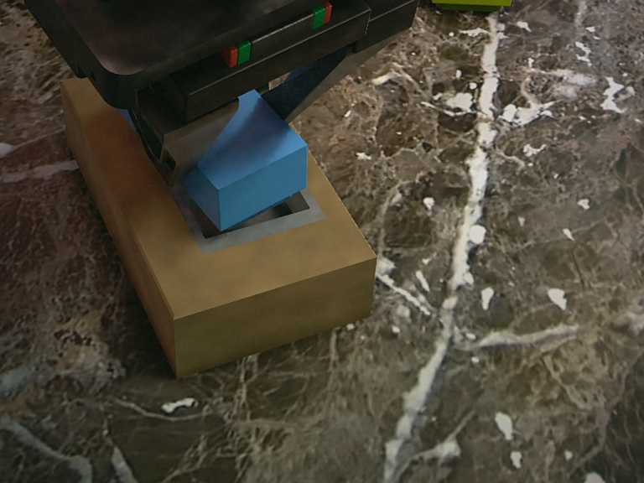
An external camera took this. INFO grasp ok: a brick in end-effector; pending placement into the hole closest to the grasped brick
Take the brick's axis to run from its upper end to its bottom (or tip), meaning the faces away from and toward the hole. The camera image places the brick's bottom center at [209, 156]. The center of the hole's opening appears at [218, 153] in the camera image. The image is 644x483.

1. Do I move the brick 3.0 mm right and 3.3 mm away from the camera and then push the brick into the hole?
No. Tilt the brick's upper end 2.1° right and 3.6° away from the camera, pivoting on its bottom. Roll it 11.0° clockwise, as seen from its upper end. Then make that move, and slide it straight in.
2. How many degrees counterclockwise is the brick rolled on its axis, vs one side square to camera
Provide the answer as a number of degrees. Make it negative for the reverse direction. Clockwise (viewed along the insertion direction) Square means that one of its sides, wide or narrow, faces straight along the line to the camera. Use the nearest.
28.9
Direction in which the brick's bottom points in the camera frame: [-0.02, 0.63, 0.78]
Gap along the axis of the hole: 1.8 mm
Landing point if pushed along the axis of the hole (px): [209, 160]
